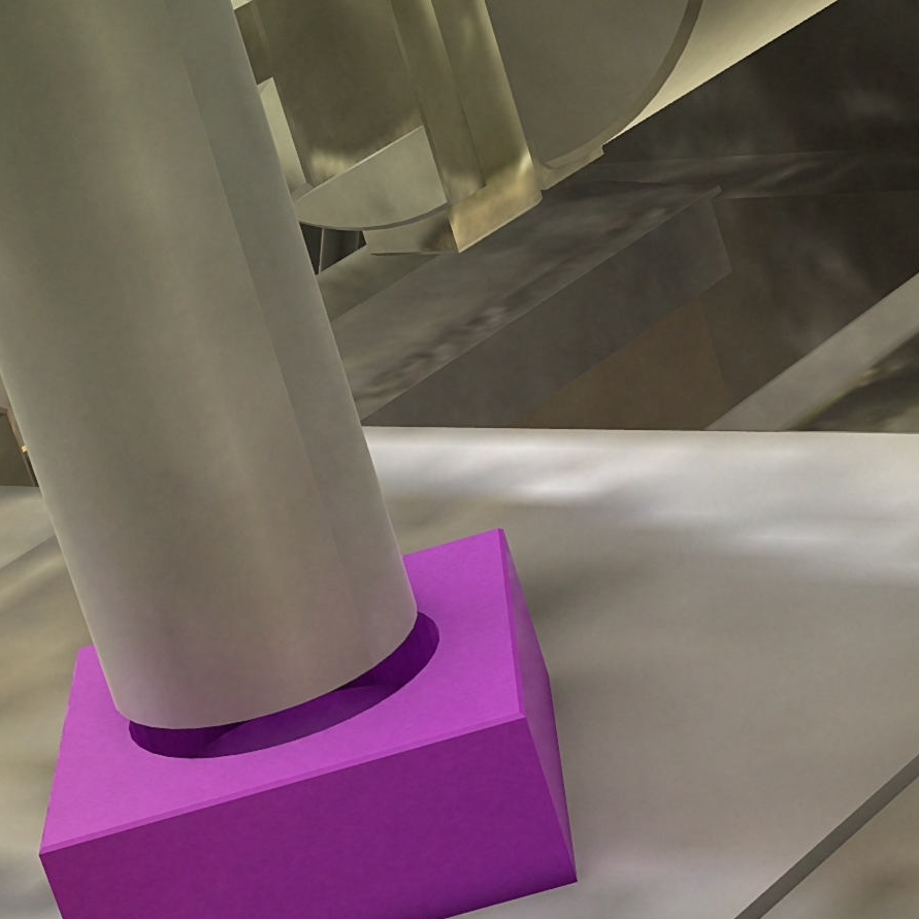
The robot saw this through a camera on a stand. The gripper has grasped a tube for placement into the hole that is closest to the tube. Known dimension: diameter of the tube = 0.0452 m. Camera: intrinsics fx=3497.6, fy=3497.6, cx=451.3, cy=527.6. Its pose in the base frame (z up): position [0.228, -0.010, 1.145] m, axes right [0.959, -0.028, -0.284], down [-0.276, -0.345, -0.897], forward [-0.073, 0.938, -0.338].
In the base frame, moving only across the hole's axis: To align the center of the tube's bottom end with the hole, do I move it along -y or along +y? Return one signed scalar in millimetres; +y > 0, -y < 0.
-3.9

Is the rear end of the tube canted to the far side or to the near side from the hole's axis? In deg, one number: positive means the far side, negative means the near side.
-1

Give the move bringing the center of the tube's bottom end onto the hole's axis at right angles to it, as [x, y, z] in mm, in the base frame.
[1.9, -3.9, 0.0]

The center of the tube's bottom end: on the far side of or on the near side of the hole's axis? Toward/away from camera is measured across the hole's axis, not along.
Far side

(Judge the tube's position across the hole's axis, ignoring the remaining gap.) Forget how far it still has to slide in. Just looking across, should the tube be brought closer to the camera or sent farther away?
closer

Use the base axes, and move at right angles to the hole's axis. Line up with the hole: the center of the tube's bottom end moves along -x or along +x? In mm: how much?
+x, 1.9 mm

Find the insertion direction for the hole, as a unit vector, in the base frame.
[0.00, 0.00, -1.00]

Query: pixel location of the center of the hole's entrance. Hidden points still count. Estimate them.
(283, 679)

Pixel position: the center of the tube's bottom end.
(264, 651)

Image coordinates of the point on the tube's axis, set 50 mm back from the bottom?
(160, 331)

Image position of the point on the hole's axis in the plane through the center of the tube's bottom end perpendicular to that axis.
(276, 658)

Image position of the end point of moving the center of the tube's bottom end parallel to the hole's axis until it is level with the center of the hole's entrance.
(271, 672)

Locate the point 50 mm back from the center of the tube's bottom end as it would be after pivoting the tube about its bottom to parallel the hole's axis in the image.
(155, 331)
